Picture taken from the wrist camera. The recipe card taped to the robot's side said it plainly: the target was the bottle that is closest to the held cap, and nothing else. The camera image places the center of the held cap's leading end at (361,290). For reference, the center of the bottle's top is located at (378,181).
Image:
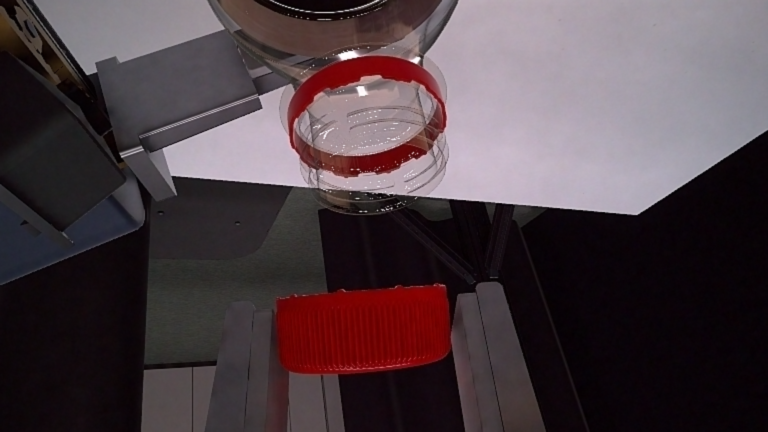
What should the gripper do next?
Tilt the held cap's rear end 5.3° right and 18.9° to the near side, pivoting on its leading end. Move the held cap 6.3 mm right and 7.4 mm to the near side. Then push it straight on.
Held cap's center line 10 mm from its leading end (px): (365,348)
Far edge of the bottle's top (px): (382,214)
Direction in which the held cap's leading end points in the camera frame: [-0.08, -0.98, 0.16]
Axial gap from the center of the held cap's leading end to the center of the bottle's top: 17.2 mm
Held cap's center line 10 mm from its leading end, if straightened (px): (370,345)
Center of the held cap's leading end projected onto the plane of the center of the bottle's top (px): (348,207)
